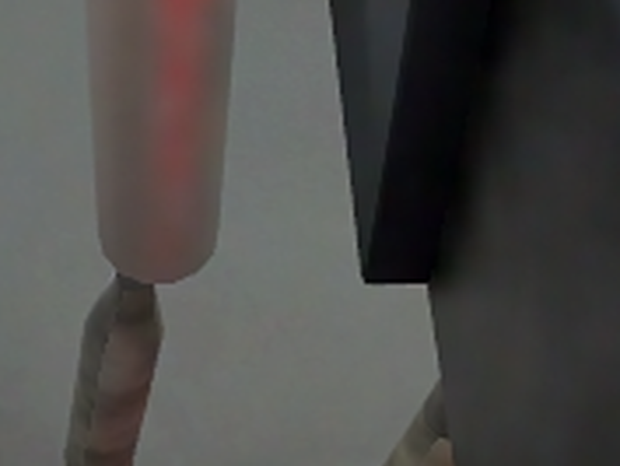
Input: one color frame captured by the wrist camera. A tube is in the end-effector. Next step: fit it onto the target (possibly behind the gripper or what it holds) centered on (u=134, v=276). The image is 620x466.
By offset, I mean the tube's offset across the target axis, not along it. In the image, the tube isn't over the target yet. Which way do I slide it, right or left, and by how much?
Left, 1.5 mm
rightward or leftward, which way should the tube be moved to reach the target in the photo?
leftward
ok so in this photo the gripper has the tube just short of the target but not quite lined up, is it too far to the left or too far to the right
too far to the right
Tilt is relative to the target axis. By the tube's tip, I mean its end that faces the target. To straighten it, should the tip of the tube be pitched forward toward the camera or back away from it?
The tip should be pitched forward toward the camera.
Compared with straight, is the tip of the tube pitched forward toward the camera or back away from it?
The tip is pitched back away from the camera.
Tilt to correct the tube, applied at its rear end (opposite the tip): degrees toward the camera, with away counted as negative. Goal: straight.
-5.3°
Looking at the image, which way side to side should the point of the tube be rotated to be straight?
Left
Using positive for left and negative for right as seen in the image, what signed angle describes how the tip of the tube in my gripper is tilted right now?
-5.1°
